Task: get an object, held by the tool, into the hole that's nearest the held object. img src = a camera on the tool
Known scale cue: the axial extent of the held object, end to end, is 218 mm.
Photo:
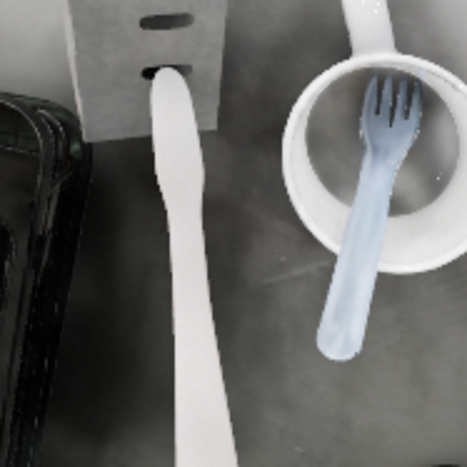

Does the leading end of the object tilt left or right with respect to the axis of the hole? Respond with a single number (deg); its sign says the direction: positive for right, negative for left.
5
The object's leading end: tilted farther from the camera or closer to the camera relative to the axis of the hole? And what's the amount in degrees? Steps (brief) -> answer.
If it were straight, the object would be seen about 40° from end-on
It's seen about 32° from end-on
Its rear end leans 40 - 32 = 8° closer to the camera, so its leading end points farther from the camera
Final answer: 8° farther
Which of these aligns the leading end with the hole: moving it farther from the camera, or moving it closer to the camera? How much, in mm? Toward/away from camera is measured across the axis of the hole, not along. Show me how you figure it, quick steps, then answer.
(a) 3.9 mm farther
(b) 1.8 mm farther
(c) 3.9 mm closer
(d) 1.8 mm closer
Leading end at [167, 69], hole at [166, 72]
Gap along the axis ≈ 2.7 mm
Pushed straight in, it lands at [165, 64]
Its miss has a component of 7.7 px closer to the camera
Scale that way ≈ 1.95 px/mm
Offset = 7.7 / 1.95 = 3.9 mm
Final answer: a
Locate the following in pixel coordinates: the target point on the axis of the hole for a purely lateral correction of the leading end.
[168, 76]
